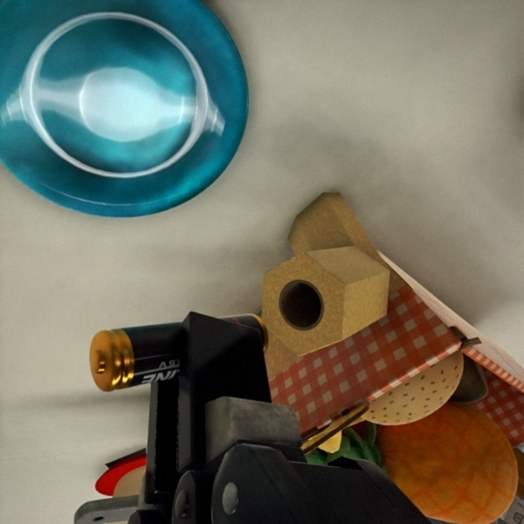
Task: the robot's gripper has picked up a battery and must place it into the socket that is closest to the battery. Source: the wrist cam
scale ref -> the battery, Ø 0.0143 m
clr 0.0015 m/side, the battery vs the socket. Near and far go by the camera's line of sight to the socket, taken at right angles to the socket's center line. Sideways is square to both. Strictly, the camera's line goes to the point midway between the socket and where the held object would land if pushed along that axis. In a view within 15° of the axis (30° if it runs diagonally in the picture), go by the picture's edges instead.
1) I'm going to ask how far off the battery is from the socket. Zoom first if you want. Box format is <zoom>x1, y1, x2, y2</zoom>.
<zoom>90, 130, 410, 450</zoom>
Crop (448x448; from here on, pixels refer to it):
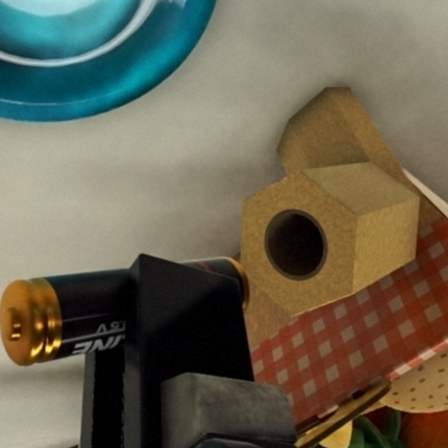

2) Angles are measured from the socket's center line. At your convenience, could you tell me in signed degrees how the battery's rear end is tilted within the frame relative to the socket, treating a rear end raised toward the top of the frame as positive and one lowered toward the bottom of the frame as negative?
+8°

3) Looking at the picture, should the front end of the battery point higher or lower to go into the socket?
higher

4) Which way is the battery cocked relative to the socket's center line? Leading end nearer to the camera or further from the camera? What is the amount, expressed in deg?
nearer, 11°

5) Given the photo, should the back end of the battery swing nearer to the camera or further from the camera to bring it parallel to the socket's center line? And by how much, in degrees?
nearer, 11°

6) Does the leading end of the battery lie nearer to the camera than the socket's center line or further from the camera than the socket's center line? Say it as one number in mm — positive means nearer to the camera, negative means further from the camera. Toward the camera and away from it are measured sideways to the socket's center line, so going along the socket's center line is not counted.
1

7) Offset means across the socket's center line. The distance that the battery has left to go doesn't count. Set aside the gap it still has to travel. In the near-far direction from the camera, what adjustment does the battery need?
Move it farther from the camera.
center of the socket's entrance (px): (294, 244)
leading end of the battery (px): (229, 288)
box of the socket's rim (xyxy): [267, 213, 323, 275]
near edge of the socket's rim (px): (321, 235)
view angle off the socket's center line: 29°
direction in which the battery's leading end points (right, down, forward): [0.72, 0.00, 0.70]
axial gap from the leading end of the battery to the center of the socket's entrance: 37 mm
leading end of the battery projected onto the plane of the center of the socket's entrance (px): (305, 259)
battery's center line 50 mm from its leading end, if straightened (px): (47, 360)
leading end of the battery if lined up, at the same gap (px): (217, 270)
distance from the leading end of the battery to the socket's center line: 5 mm
